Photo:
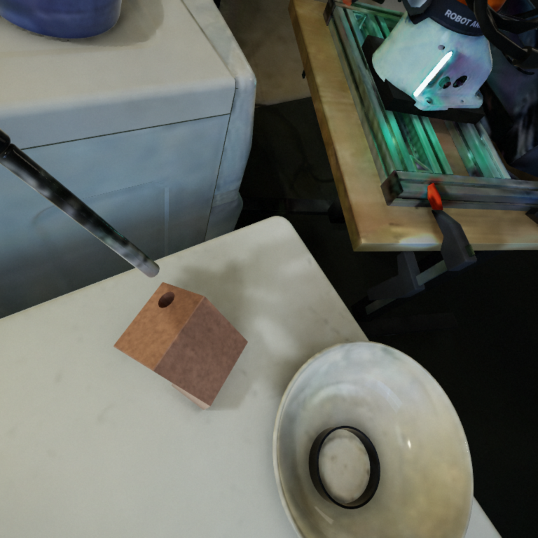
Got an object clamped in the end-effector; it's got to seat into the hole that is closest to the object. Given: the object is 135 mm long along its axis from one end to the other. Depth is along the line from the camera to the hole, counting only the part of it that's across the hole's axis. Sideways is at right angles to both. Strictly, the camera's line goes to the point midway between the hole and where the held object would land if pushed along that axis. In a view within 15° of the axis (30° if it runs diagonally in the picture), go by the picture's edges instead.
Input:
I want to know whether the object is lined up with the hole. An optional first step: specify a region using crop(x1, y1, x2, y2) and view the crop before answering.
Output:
crop(110, 210, 230, 330)
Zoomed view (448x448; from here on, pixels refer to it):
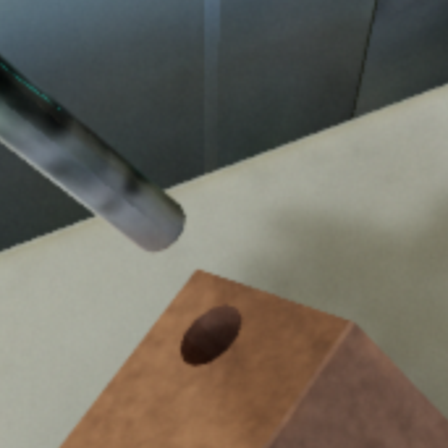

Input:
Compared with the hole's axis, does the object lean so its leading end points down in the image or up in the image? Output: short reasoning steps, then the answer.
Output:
Leading end at x=166, y=231
20 mm back along its center line: x=69, y=154
If it were straight, that would be at x=74, y=143
The difference has a component of 11.5 px down in the image
At about 7.68 px/mm, that's 11.5 / 7.68 = 1.5 mm
Its rear end leans asin(1.5 / 20) = 4° that way, so its leading end points up in the image
So: Up

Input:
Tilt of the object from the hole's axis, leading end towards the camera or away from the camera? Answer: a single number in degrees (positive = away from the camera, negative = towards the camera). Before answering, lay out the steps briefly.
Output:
Leading end at x=166, y=231
20 mm back along its center line: x=69, y=154
If it were straight, that would be at x=74, y=143
The difference has a component of 3.9 px towards the camera
At about 3.66 px/mm, that's 3.9 / 3.66 = 1.1 mm
Its rear end leans asin(1.1 / 20) = 3° that way, so its leading end points away from the camera
So: 3
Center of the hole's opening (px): x=210, y=334
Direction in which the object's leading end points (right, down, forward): [0.39, 0.53, 0.75]
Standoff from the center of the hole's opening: 17.8 mm
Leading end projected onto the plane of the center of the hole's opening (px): x=237, y=299
